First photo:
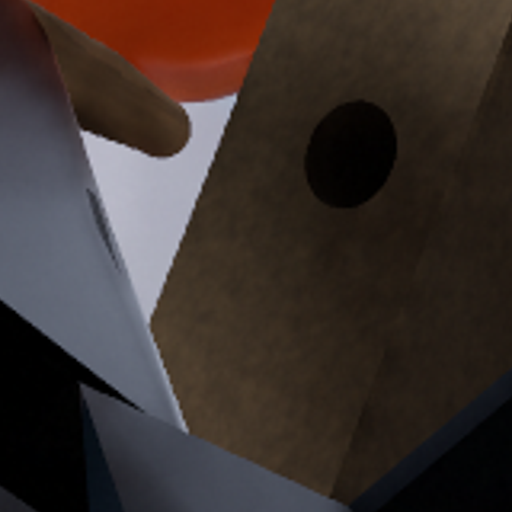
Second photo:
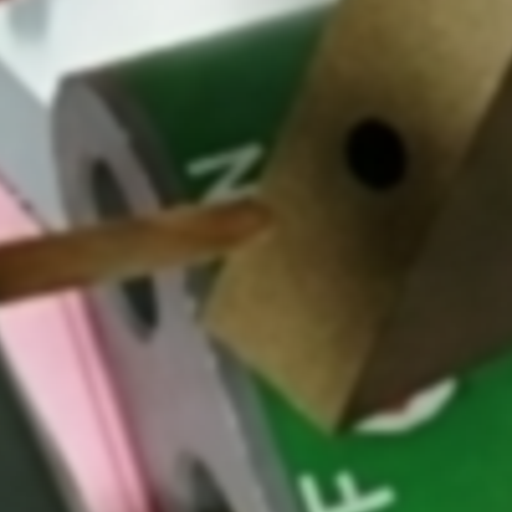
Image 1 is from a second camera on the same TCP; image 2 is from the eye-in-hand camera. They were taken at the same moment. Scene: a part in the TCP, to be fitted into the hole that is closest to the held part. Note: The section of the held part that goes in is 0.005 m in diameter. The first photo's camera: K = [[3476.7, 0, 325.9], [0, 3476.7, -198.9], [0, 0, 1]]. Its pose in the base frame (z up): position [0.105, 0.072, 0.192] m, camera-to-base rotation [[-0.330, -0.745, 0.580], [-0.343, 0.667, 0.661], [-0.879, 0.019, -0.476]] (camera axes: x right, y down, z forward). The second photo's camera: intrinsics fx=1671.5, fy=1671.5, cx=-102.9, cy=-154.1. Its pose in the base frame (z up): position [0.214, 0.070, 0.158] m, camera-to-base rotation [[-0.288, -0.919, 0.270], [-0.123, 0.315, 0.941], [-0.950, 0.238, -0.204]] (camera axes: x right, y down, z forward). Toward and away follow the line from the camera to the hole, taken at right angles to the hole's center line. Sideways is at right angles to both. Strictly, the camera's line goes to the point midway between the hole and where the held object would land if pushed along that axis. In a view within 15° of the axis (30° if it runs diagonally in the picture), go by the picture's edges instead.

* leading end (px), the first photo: (178, 138)
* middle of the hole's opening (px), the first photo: (350, 154)
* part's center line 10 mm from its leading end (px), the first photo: (79, 80)
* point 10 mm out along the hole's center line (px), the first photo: (258, 113)
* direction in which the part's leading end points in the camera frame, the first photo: [0.54, 0.41, 0.73]
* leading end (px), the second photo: (268, 218)
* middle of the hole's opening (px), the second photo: (375, 154)
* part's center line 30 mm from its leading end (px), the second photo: (60, 261)
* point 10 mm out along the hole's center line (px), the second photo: (318, 171)
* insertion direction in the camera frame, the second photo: [0.75, -0.04, 0.66]
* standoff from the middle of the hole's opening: 17.1 mm
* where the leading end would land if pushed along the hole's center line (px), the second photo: (369, 187)
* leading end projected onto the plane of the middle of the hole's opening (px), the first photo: (341, 208)
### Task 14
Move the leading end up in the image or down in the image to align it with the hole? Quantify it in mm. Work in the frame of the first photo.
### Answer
up, 3.4 mm
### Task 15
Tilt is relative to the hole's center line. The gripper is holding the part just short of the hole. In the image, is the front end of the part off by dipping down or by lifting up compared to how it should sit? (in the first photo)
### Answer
down
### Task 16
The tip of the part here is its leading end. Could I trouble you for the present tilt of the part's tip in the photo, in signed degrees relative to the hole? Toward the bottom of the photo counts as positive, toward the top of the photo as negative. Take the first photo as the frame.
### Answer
+4.7°
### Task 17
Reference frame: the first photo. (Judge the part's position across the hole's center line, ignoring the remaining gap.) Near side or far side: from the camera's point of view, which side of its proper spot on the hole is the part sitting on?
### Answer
Near side
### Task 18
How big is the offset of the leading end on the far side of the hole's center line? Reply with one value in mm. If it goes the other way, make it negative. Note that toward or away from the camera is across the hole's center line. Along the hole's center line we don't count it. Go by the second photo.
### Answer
2.0
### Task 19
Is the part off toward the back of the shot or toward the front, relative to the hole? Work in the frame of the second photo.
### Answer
Toward the back
